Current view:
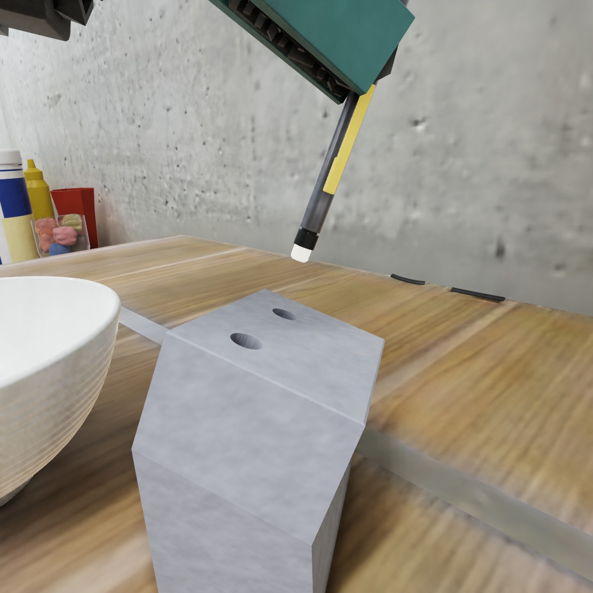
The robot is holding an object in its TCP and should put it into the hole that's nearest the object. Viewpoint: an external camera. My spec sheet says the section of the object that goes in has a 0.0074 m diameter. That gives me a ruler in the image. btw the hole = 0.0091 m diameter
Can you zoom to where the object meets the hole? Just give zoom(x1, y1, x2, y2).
zoom(220, 190, 380, 350)
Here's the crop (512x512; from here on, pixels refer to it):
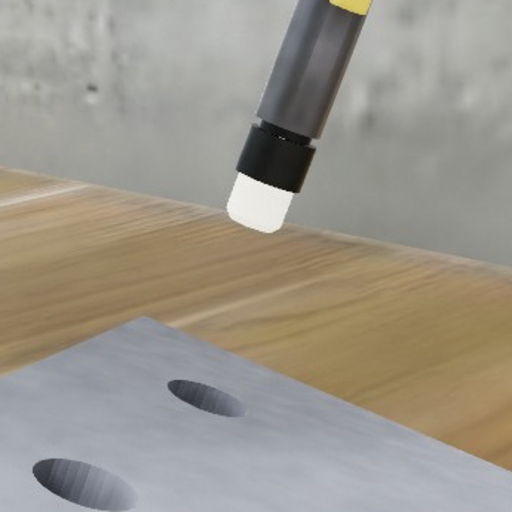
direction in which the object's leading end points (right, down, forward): [-0.35, 0.91, 0.23]
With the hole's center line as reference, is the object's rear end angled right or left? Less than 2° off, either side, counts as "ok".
ok
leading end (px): [250, 224]
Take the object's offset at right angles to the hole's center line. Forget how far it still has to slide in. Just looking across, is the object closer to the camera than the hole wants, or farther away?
farther away
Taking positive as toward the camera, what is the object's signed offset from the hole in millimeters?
-5.6 mm
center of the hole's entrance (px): [207, 398]
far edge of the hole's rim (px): [211, 386]
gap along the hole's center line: 18.2 mm
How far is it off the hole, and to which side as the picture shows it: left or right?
2.0 mm to the left
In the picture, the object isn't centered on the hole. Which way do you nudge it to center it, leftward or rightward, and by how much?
Rightward, 2.0 mm
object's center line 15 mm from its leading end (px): [301, 90]
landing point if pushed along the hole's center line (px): [195, 377]
